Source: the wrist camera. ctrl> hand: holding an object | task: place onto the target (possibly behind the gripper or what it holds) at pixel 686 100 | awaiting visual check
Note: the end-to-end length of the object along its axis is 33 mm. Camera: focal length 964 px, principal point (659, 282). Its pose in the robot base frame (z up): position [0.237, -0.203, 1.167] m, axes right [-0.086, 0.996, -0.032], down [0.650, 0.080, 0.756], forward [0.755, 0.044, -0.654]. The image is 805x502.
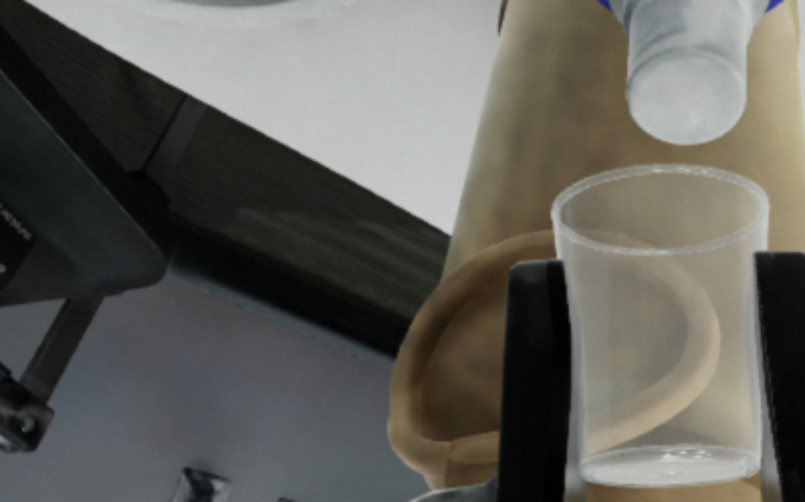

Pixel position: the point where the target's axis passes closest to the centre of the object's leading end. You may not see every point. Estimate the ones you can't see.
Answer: (683, 217)
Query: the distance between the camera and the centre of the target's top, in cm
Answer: 14.1 cm
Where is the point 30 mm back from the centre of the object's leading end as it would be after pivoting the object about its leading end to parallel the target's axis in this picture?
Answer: (651, 410)
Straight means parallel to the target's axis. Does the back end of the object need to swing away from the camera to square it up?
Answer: No
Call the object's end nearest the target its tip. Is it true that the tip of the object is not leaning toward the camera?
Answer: No
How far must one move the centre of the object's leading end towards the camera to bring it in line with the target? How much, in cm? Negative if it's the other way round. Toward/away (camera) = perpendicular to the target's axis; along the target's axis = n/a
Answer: -0.09
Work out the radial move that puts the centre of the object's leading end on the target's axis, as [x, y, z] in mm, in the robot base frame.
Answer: [0.7, 3.0, 0.0]
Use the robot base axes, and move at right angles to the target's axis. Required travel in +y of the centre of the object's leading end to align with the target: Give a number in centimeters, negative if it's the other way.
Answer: +0.30
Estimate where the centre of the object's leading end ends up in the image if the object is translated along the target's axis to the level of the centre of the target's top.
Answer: (665, 94)
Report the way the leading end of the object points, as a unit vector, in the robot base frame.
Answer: [-0.36, -0.10, -0.93]
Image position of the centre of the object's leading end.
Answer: (660, 211)
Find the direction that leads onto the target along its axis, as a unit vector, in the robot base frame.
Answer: [0.00, 0.00, -1.00]
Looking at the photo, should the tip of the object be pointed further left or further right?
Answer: It should be pointed further right.
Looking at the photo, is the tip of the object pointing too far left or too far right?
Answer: It's pointing too far left.
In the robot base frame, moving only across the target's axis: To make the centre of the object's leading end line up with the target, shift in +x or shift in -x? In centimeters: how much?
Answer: +x, 0.07 cm
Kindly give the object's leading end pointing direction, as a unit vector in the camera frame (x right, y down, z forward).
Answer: [-0.03, -0.94, 0.33]
